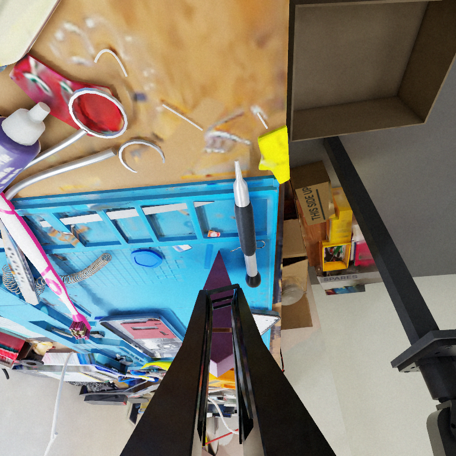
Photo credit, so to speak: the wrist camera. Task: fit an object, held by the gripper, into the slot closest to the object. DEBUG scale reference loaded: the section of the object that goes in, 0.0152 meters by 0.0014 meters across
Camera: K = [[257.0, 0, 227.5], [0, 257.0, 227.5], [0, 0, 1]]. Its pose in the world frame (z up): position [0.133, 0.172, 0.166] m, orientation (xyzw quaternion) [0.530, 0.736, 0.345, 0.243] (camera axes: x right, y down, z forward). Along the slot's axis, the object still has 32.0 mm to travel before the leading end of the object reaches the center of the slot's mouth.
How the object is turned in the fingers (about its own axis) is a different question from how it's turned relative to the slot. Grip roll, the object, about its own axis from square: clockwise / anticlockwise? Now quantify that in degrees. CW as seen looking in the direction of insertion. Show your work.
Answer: Across its leading end, its midline runs from (210, 309) to (235, 303)
Square in the fingers, that would run from (210, 306) to (235, 306)
So it's rolled about 14° anticlockwise
Answer: 14° anticlockwise
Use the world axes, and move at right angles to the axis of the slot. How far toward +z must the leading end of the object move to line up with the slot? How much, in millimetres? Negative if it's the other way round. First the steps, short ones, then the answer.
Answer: Move to the right ≈ -3.6 mm, along [-0.30, 0.95, -0.02]
Move away from the viewer ≈ -2.5 mm, along [0.01, -0.02, -1.00]
z: -3.6 × -0.02 + -2.5 × -1.0 = 2.6 mm
Answer: 2.6
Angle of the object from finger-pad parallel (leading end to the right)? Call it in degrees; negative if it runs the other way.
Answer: 1
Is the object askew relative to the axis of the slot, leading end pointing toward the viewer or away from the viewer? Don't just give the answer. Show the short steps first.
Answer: Leading end at (223, 306)
30 mm back along its center line: (223, 290)
If it were straight, that would be at (223, 280)
The difference has a component of 9.4 px toward the viewer
At about 1.92 px/mm, that's 9.4 / 1.92 = 4.9 mm
Its back end leans asin(4.9 / 30) = 9° that way, so its leading end points away from the viewer
Answer: away
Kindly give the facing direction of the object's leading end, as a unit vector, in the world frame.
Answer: [0.94, 0.30, -0.16]
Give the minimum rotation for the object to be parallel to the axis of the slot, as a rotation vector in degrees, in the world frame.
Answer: [3, -9, 0]
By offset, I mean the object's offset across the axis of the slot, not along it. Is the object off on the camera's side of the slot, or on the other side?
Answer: the other side
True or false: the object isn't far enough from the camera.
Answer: False
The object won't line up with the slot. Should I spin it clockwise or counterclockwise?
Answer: Spin it 15° clockwise.
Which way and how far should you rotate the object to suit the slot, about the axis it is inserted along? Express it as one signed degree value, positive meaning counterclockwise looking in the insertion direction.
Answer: -15°
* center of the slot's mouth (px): (217, 330)
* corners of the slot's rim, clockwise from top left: (205, 328), (229, 328), (229, 332), (204, 331)
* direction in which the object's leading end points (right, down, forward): [-0.02, 0.51, 0.86]
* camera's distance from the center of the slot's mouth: 18.2 cm
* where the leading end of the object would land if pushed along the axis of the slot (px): (222, 326)
